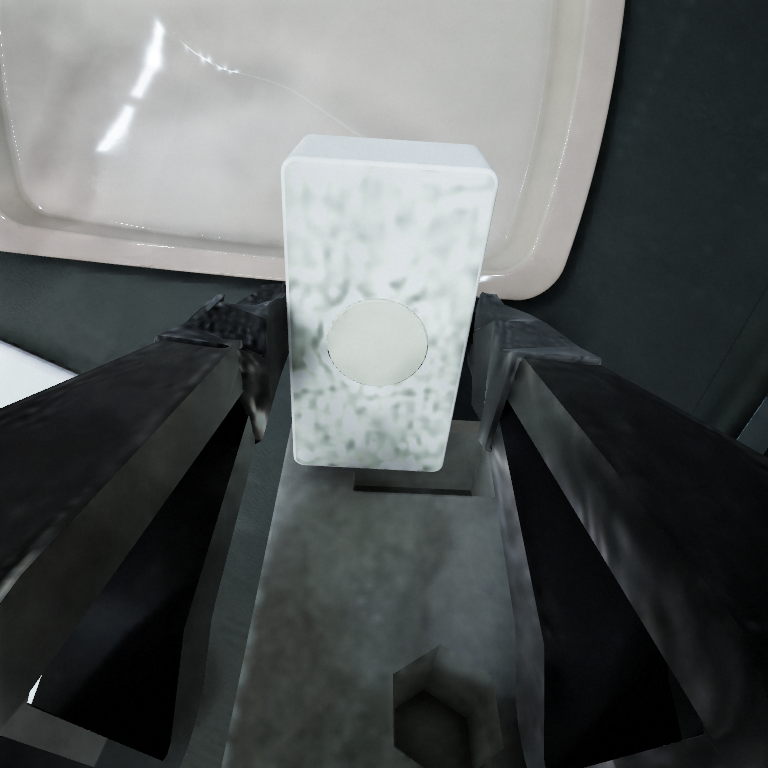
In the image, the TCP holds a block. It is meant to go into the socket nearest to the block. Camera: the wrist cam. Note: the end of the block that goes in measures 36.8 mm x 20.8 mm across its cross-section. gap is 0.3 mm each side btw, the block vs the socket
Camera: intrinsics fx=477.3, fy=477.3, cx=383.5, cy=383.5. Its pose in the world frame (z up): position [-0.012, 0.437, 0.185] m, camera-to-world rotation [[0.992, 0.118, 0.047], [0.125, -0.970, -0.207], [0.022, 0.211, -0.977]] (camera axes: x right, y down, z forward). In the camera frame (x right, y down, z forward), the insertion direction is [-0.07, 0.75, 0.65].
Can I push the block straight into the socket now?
No. Tilt the block's back end 4° toward the viewer, pivoting on its leading end. Move the block 1.53 cm to the right and 0.18 cm toward the viewer. Then slide it straight in.
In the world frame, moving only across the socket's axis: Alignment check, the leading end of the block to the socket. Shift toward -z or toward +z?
+z
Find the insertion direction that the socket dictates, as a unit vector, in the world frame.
[0.05, -0.87, -0.48]
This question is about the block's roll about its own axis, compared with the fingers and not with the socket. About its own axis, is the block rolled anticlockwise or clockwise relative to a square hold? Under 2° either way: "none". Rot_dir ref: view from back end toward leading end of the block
none
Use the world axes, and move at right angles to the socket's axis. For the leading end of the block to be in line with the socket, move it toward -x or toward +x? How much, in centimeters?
+x, 1.50 cm
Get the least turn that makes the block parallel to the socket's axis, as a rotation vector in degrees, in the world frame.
[4, 1, 0]
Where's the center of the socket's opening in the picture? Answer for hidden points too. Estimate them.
(425, 460)
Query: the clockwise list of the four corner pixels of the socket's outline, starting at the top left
(356, 427), (488, 434), (502, 497), (352, 491)
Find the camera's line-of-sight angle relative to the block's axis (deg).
47°
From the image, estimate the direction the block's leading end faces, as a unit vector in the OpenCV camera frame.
[-0.06, 0.80, 0.60]
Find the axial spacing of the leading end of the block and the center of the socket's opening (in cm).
0.27 cm
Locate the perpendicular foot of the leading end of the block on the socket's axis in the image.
(426, 453)
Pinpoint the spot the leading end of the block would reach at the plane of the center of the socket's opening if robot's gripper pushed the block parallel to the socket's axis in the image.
(369, 447)
